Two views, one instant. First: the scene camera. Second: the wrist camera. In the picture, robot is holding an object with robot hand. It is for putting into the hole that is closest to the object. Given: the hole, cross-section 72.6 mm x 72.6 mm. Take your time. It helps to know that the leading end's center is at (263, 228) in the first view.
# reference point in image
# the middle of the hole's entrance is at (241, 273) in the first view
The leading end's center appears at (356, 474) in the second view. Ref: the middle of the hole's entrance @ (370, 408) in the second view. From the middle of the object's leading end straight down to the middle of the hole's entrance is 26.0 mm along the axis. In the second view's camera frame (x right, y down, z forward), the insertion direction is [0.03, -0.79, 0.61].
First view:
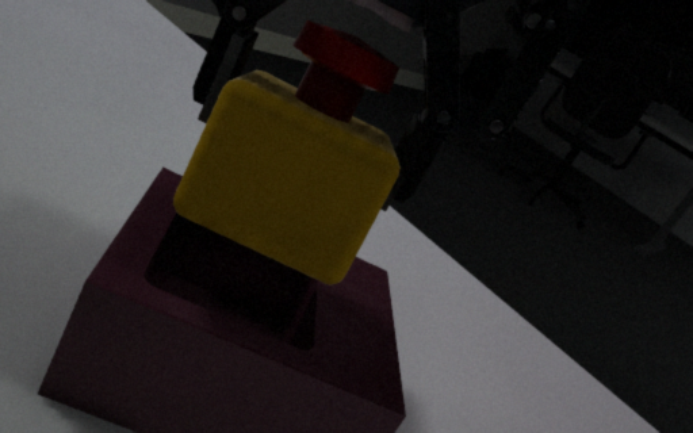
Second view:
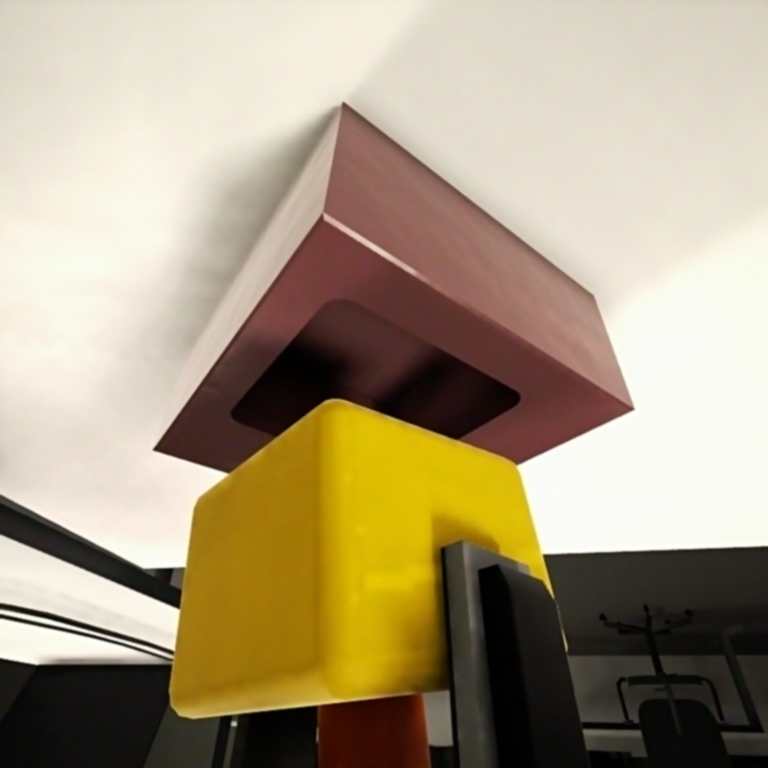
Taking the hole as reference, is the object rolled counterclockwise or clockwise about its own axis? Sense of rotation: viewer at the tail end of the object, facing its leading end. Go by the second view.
Clockwise
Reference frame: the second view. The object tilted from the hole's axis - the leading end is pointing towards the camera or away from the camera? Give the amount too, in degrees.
Towards, 4°
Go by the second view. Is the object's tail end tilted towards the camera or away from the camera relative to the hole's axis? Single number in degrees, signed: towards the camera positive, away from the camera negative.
-4
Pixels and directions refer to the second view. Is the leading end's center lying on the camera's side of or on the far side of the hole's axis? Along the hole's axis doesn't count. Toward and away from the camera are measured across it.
Camera's side
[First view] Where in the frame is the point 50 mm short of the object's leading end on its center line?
(316, 120)
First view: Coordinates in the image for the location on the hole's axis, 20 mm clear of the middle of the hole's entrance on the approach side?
(260, 236)
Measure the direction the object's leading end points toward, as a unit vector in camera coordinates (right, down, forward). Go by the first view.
[-0.45, 0.86, 0.23]
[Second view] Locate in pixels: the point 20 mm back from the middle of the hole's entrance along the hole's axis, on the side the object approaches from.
(367, 462)
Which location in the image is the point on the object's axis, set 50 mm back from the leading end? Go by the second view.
(368, 673)
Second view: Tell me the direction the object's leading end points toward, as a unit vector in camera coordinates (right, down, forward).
[-0.09, -0.83, 0.55]
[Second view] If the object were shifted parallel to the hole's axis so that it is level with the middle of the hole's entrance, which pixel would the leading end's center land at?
(360, 402)
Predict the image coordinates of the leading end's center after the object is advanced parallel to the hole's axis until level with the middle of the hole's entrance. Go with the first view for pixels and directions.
(237, 277)
